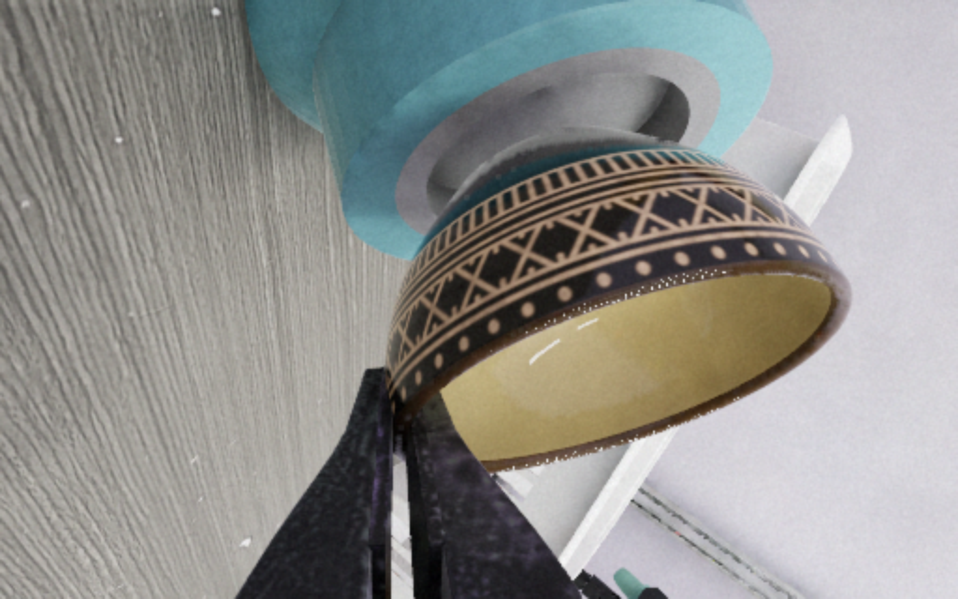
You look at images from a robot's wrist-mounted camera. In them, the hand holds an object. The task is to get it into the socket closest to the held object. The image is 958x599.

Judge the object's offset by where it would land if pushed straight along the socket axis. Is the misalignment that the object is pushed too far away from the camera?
No

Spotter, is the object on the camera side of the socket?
Yes

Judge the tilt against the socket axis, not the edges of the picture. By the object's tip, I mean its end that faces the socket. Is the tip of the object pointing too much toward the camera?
No

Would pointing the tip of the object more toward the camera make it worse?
No

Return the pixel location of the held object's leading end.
[546, 190]

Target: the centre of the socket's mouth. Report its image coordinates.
[558, 163]

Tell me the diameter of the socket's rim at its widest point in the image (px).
278

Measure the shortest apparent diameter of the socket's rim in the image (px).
130

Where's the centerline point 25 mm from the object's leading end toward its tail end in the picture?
[574, 267]

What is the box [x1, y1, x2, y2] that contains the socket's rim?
[426, 72, 689, 231]

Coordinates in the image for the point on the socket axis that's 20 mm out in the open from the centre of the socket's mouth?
[579, 219]

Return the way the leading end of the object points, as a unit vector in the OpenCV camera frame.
[-0.26, -0.86, 0.44]

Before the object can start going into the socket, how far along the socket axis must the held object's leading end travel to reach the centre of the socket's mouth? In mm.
17.1 mm

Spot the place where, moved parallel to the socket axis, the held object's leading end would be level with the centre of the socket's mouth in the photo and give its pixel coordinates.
[528, 138]

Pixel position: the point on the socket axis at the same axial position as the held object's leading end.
[576, 211]

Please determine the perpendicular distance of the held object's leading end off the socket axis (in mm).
21.0
